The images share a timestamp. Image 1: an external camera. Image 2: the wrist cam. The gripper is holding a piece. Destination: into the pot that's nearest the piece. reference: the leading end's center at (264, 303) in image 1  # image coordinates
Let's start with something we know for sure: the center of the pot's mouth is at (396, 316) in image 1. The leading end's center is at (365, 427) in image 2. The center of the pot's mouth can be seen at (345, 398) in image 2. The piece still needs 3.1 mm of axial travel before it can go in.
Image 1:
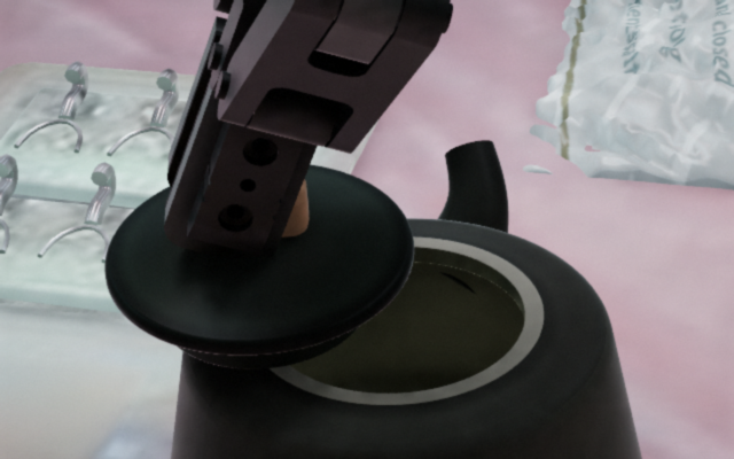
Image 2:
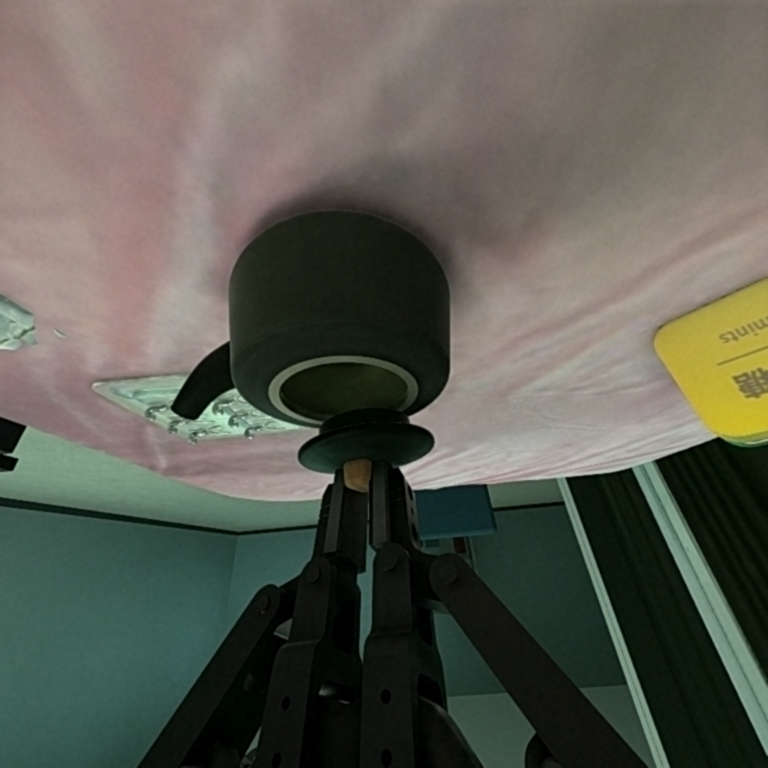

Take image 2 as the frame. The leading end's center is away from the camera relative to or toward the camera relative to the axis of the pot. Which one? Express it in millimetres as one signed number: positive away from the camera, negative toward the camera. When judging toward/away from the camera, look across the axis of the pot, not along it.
25
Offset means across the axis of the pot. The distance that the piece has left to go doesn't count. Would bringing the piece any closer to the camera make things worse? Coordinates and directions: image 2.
No
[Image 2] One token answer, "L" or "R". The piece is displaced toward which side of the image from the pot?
R
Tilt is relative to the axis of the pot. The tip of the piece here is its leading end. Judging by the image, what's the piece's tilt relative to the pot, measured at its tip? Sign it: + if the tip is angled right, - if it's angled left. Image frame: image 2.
-3°
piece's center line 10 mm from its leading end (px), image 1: (260, 262)
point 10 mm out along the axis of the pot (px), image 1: (393, 274)
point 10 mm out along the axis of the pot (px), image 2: (346, 421)
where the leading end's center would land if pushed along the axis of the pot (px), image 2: (364, 421)
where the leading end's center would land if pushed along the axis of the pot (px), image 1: (265, 315)
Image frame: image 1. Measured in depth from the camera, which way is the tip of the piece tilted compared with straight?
Away from the camera
